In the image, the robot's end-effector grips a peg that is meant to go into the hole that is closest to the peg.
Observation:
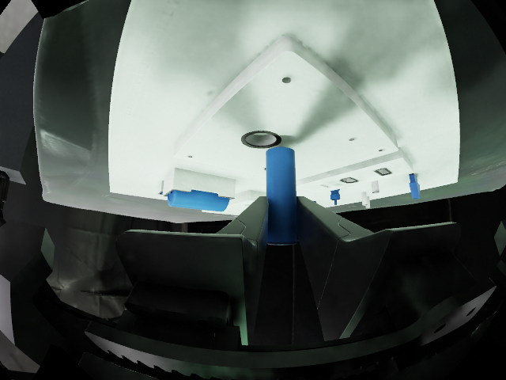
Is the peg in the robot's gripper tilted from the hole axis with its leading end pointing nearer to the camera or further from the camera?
Nearer
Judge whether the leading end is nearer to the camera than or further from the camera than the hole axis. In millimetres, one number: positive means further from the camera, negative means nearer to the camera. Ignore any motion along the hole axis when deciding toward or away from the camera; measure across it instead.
1.8
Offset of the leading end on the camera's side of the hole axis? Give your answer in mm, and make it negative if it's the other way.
-1.8
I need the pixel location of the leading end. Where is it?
[280, 151]
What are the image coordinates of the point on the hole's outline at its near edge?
[259, 133]
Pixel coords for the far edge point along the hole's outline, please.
[261, 146]
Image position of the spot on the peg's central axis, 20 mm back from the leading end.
[281, 187]
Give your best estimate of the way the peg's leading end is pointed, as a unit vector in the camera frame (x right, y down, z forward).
[0.00, -0.99, 0.15]
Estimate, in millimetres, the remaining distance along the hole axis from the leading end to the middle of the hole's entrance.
6.1 mm
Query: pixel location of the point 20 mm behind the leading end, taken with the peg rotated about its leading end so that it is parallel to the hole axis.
[281, 186]
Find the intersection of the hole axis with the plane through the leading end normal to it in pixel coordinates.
[260, 150]
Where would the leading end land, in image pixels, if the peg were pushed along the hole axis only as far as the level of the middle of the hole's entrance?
[279, 141]
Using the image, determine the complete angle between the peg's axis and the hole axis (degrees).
5 degrees
